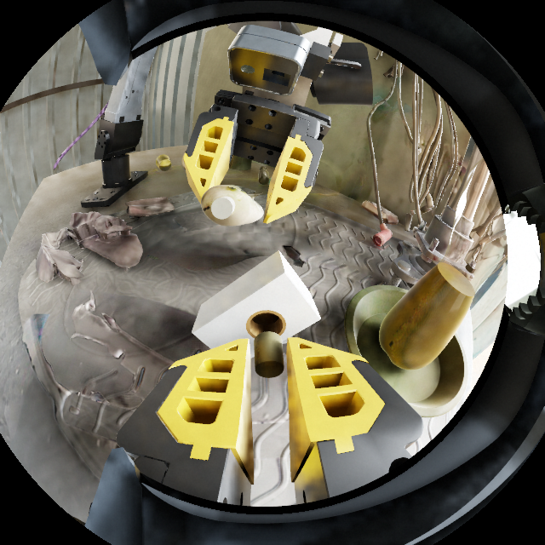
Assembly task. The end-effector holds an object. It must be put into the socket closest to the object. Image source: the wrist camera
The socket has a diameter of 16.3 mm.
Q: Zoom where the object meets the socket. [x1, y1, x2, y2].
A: [220, 300, 320, 400]
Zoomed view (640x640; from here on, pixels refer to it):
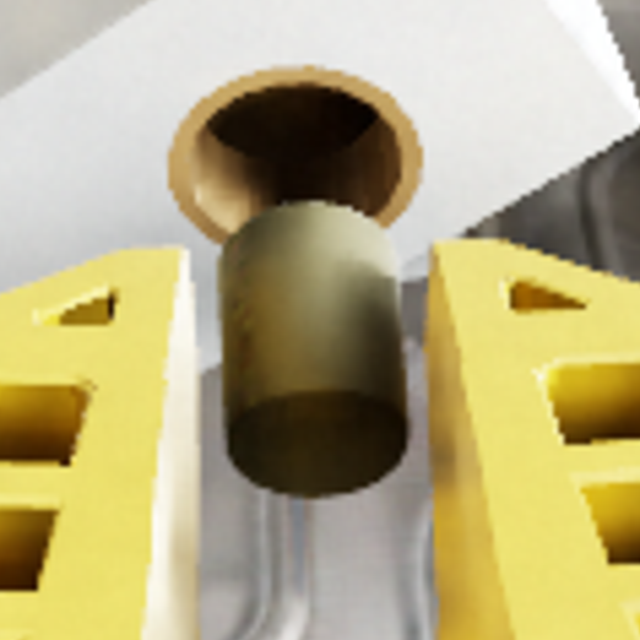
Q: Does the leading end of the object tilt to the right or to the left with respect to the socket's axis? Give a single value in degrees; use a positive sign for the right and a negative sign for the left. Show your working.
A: Leading end at (307, 266)
10 mm back along its center line: (312, 362)
If it were straight, that would be at (315, 362)
The difference has a component of 2.2 px to the left
At about 14.16 px/mm, that's 2.2 / 14.16 = 0.2 mm
Its tail end leans asin(0.2 / 10) = 1° that way, so its leading end points to the right
Answer: 1
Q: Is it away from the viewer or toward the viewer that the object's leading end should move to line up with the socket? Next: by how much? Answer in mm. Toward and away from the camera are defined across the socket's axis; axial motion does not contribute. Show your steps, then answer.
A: Leading end at (307, 266), socket at (295, 169)
Gap along the axis ≈ 4.2 mm
Pushed straight in, it lands at (304, 230)
Its miss has a component of 61.8 px away from the viewer
Scale that way ≈ 9.67 px/mm
Offset = 61.8 / 9.67 = 6.4 mm
Answer: 6.4 mm toward
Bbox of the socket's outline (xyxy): [188, 83, 402, 247]
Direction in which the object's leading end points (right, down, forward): [-0.05, -0.43, 0.90]
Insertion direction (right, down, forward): [-0.07, -0.43, 0.90]
